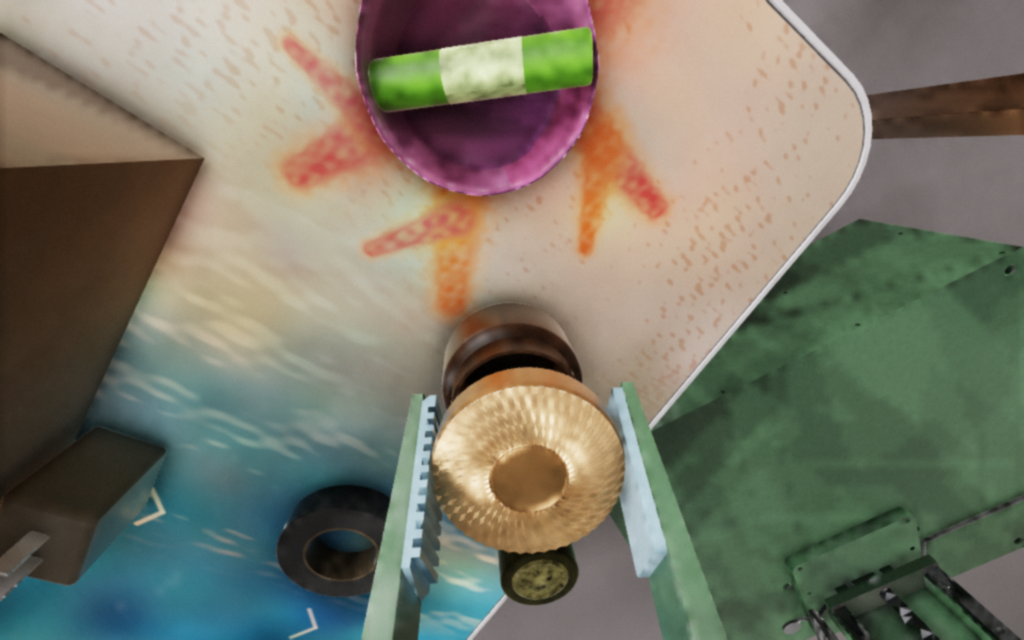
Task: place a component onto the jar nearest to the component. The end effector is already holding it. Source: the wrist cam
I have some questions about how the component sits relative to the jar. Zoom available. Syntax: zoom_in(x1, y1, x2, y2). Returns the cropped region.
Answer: zoom_in(360, 290, 670, 600)
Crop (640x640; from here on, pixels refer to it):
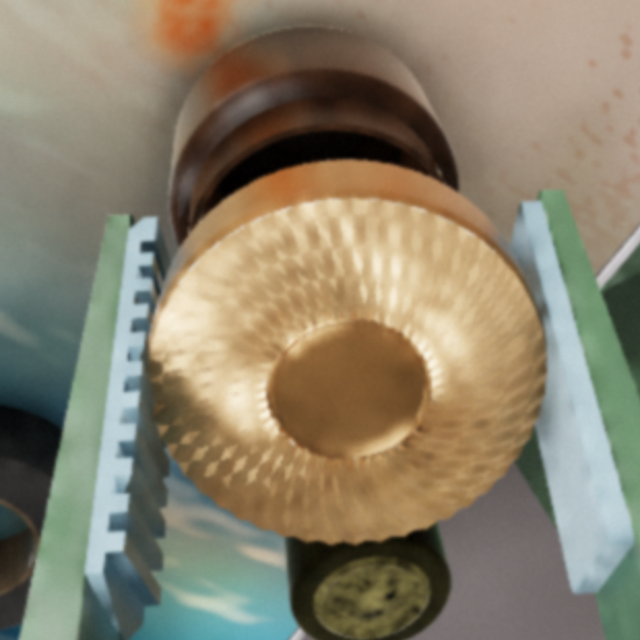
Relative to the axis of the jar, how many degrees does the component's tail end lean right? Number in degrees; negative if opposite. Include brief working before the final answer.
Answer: Leading end at (343, 331)
10 mm back along its center line: (347, 373)
If it were straight, that would be at (353, 380)
The difference has a component of 4.3 px left
At about 7.32 px/mm, that's 4.3 / 7.32 = 0.6 mm
Its tail end leans asin(0.6 / 10) = 3° that way, so its leading end points right
Answer: -3
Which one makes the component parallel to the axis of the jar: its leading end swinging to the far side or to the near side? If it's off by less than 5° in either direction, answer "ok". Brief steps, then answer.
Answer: Leading end at (343, 331)
10 mm back along its center line: (347, 373)
If it were straight, that would be at (353, 380)
The difference has a component of 7.0 px to the near side
At about 5.7 px/mm, that's 7.0 / 5.7 = 1.2 mm
Its tail end leans asin(1.2 / 10) = 7° that way, so its leading end points to the far side
Answer: near side
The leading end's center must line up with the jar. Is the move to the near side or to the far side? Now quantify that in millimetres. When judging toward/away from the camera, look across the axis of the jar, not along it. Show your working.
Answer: Leading end at (343, 331), jar at (324, 245)
Gap along the axis ≈ 22.2 mm
Pushed straight on, it lands at (326, 245)
Its miss has a component of 0.1 px to the near side
Scale that way ≈ 4.89 px/mm
Offset = 0.1 / 4.89 = 0.0 mm
Answer: 0.0 mm
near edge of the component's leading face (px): (311, 161)
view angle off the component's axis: 33°
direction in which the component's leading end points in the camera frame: [-0.02, -0.27, 0.96]
